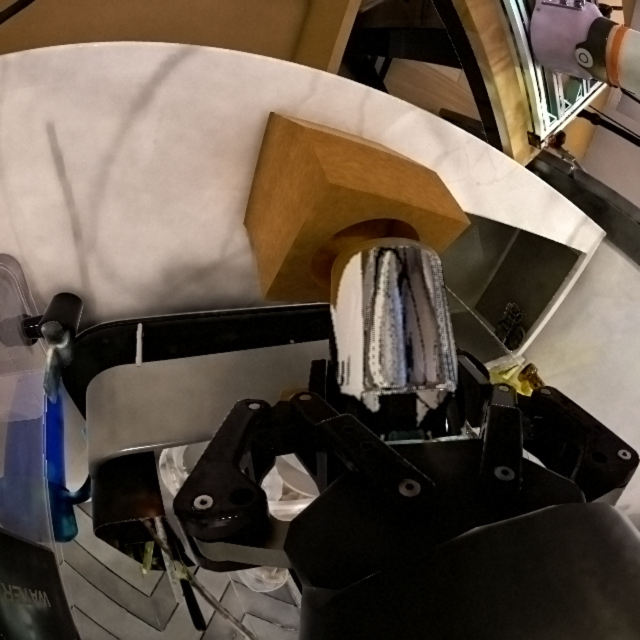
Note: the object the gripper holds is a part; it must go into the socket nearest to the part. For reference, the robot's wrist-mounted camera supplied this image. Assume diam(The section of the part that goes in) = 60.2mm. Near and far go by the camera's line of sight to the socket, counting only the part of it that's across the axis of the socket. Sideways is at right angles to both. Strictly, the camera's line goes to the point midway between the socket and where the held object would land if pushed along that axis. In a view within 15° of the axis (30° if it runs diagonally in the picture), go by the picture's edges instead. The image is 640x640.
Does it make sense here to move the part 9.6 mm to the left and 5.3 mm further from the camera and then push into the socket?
No. Swing the part's rear end 16.4° to the right and 6.7° nearer to the camera, pivoting on its leading end. Then make that move, and guide it straight in.

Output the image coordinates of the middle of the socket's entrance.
[366, 259]

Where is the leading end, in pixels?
[385, 260]

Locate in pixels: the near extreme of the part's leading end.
[375, 236]

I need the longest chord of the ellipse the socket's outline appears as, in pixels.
114

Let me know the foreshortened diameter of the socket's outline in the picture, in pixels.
65

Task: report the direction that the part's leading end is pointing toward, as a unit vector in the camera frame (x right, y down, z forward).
[-0.01, -0.97, 0.26]

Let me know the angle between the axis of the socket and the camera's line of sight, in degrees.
56.3

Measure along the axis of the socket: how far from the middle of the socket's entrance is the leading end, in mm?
8.4 mm

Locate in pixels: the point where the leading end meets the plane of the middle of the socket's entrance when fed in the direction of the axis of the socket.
[380, 248]
